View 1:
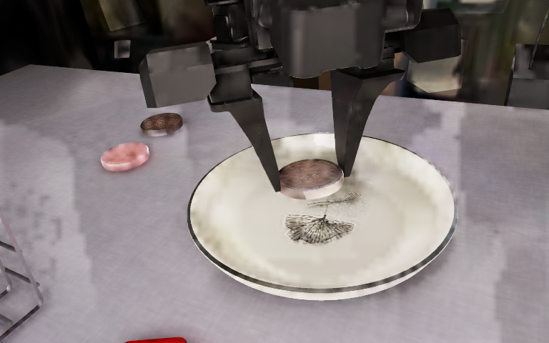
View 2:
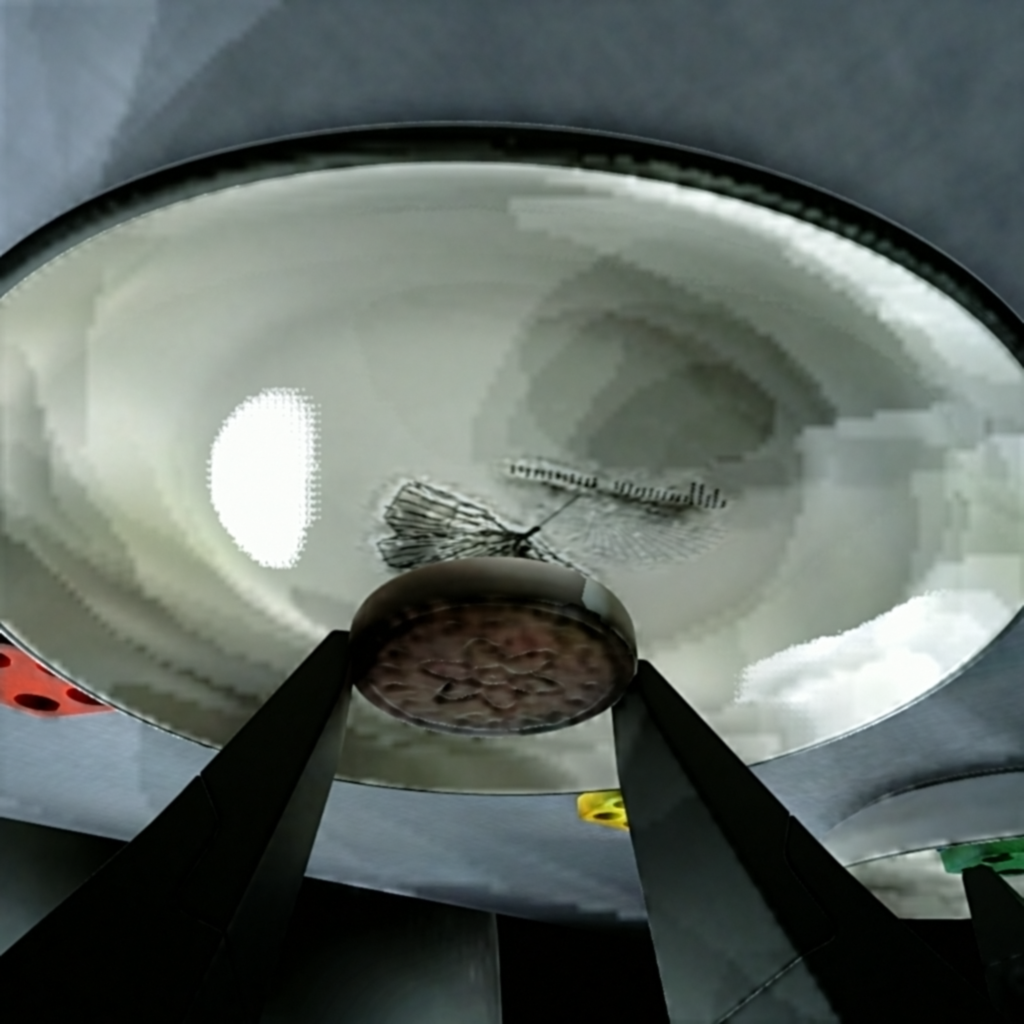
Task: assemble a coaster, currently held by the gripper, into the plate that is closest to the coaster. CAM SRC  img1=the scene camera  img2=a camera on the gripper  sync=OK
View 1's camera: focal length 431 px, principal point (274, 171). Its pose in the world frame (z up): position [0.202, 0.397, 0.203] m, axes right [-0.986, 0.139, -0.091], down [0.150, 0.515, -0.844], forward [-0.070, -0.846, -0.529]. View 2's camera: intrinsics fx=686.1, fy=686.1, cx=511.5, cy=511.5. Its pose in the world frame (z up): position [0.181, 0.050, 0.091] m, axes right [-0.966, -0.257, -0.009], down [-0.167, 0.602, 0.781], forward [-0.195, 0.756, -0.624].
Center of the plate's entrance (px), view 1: (316, 192)
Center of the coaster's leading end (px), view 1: (309, 182)
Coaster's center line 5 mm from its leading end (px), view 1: (309, 176)
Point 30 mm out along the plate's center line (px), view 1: (314, 154)
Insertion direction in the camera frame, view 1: [0.09, 0.84, 0.53]
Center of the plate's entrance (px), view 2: (496, 648)
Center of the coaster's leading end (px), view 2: (492, 637)
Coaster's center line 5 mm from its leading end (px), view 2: (492, 663)
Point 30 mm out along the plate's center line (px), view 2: (492, 824)
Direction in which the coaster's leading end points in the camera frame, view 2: [0.00, -0.73, 0.68]
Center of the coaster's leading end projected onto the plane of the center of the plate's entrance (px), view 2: (493, 622)
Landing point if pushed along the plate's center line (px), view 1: (309, 186)

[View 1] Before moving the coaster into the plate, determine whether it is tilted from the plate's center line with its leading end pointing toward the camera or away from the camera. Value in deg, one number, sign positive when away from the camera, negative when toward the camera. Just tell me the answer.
-4

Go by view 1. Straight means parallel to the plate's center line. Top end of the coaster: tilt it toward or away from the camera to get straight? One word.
toward

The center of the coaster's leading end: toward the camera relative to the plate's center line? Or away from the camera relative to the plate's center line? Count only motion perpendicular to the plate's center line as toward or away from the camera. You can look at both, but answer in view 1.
Away

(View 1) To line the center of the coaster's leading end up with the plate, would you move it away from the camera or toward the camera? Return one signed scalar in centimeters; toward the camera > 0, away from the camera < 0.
0.84

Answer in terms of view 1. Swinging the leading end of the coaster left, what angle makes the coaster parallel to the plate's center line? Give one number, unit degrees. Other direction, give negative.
1

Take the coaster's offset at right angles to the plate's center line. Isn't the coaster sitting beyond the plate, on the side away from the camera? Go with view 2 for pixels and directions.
No

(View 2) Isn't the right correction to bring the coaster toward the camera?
No

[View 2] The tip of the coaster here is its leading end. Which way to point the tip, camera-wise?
Toward the camera.

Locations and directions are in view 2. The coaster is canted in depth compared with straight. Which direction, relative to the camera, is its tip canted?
Away from the camera
